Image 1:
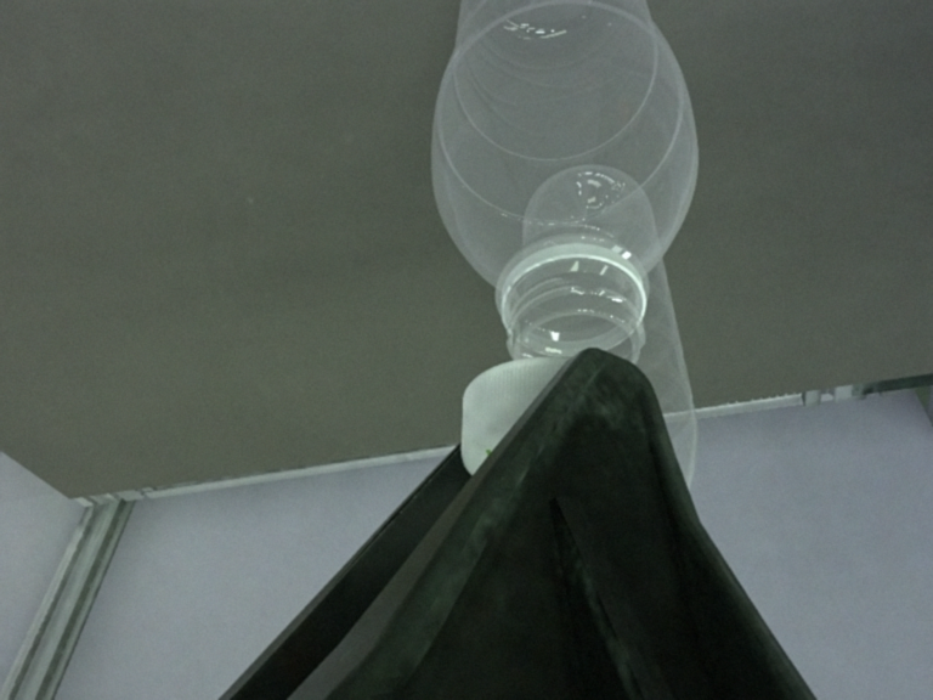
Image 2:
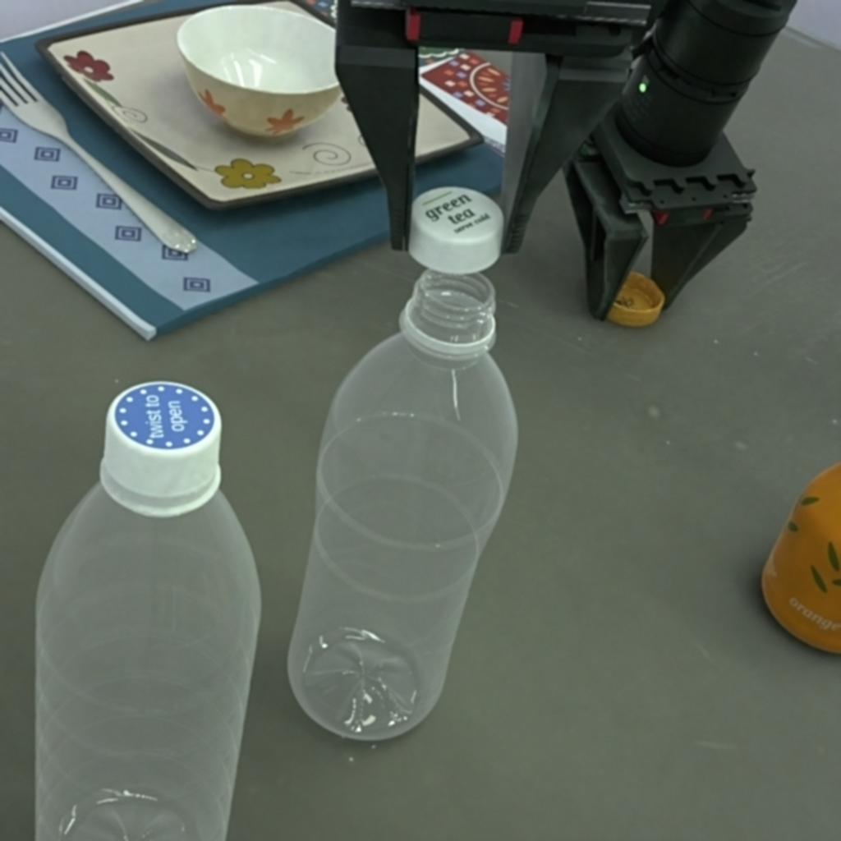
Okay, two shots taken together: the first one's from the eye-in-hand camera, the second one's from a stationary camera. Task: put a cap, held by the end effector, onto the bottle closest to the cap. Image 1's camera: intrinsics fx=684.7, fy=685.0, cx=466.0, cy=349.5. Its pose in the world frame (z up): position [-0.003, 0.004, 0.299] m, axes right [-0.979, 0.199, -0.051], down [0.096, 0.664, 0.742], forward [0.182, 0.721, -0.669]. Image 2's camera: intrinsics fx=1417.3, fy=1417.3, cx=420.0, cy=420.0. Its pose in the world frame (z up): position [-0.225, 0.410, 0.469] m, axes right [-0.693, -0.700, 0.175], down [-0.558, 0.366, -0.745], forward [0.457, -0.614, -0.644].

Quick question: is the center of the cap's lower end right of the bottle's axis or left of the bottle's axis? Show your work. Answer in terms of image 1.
Leading end at (545, 404), bottle at (575, 354)
Gap along the axis ≈ 12.2 mm
Pushed straight on, it lands at (543, 354)
Its miss has a component of 32.2 px left
Scale that way ≈ 5.13 px/mm
Offset = 32.2 / 5.13 = 6.3 mm
Answer: left
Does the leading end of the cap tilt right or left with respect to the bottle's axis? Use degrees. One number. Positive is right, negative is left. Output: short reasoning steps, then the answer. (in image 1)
Leading end at (545, 404)
10 mm back along its center line: (545, 452)
If it were straight, that would be at (546, 449)
The difference has a component of 1.0 px left
At about 5.72 px/mm, that's 1.0 / 5.72 = 0.2 mm
Its back end leans asin(0.2 / 10) = 1° that way, so its leading end points right
Answer: 1
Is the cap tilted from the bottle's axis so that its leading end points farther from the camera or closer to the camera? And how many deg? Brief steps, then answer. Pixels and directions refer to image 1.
Leading end at (545, 404)
10 mm back along its center line: (545, 452)
If it were straight, that would be at (546, 449)
The difference has a component of 3.3 px farther from the camera
At about 3.2 px/mm, that's 3.3 / 3.2 = 1.0 mm
Its back end leans asin(1.0 / 10) = 6° that way, so its leading end points closer to the camera
Answer: closer, 6°
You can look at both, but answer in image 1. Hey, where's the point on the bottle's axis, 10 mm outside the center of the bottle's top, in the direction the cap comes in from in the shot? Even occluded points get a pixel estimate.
(578, 394)
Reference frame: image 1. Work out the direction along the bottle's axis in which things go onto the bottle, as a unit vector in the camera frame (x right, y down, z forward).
[0.05, -0.74, 0.67]
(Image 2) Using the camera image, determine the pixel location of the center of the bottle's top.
(457, 286)
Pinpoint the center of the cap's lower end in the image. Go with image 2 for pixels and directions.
(453, 244)
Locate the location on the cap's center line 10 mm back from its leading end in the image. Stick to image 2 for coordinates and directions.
(456, 219)
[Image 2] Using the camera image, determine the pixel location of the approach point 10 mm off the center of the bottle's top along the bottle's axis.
(463, 261)
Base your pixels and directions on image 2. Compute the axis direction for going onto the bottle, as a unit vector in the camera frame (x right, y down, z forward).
[-0.18, 0.74, 0.64]
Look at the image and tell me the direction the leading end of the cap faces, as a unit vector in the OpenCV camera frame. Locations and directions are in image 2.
[-0.09, 0.72, 0.69]
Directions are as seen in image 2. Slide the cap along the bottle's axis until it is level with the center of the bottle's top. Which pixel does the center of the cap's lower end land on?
(445, 275)
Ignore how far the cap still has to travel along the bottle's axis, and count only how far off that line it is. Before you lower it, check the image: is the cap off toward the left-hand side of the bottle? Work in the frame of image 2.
Yes
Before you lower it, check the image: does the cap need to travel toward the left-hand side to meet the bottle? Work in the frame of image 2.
No
